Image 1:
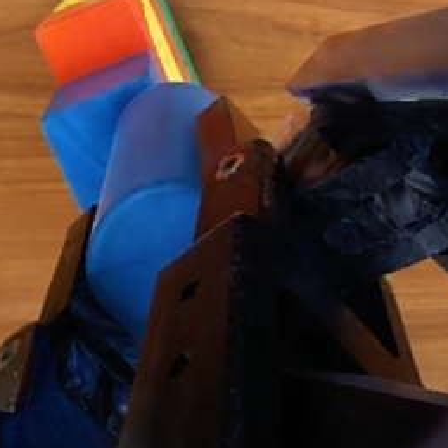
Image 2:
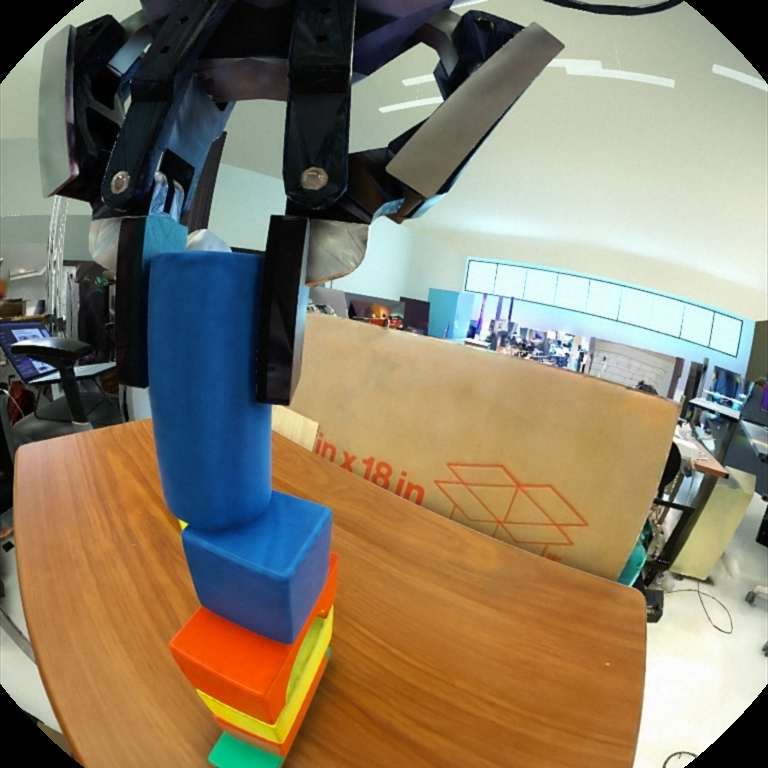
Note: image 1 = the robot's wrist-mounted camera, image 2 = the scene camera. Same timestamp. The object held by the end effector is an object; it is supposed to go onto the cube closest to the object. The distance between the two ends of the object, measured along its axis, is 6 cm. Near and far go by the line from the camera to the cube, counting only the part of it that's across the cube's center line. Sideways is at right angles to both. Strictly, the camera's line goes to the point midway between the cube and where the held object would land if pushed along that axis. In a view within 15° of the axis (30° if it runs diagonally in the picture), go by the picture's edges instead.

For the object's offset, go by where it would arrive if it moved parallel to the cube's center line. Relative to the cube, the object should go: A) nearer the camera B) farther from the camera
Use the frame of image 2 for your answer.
A
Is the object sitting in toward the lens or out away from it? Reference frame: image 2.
out
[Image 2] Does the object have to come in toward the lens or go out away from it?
in
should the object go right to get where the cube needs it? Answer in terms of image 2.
yes
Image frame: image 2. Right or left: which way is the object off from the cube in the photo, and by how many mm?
Left, 10.2 mm
